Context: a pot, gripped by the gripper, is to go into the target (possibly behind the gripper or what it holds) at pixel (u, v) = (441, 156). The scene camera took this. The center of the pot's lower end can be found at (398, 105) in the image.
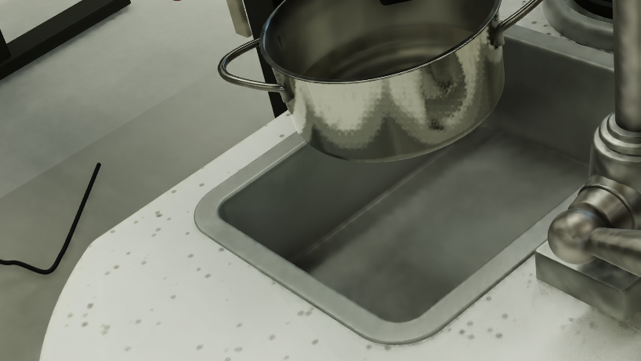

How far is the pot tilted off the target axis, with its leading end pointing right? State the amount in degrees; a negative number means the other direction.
2

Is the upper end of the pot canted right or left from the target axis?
Left

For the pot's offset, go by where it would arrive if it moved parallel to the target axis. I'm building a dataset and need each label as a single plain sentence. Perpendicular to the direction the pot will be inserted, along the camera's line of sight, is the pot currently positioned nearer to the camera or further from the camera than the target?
It is positioned further from the camera.

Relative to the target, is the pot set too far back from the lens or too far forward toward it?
Too far back from the lens, 11.3 mm.

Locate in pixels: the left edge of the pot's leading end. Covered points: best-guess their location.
(307, 125)

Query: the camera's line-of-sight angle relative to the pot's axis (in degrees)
56

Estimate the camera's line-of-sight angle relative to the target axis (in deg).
53

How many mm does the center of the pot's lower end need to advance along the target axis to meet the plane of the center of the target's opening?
31.7 mm

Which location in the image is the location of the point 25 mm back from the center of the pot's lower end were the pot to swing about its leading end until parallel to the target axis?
(391, 69)

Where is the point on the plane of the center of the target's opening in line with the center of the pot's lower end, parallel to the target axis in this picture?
(406, 150)
